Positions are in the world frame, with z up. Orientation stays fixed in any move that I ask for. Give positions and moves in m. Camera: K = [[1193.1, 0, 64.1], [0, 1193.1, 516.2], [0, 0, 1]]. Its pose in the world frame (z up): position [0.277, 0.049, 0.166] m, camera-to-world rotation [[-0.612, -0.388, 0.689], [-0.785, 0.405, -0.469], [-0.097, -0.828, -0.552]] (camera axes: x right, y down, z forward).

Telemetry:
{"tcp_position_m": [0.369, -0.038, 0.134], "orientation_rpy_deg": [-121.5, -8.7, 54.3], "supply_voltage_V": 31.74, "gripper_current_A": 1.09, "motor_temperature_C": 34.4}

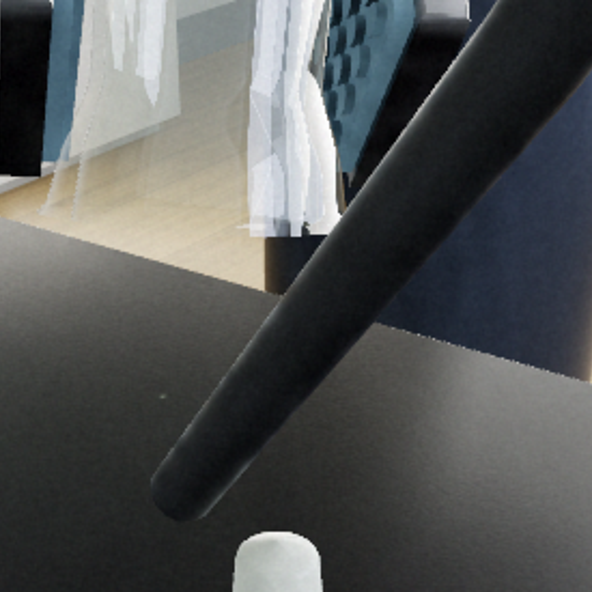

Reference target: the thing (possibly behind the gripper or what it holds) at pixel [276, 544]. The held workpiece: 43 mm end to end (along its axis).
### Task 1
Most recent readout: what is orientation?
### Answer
[-121.5, -8.7, 54.3]
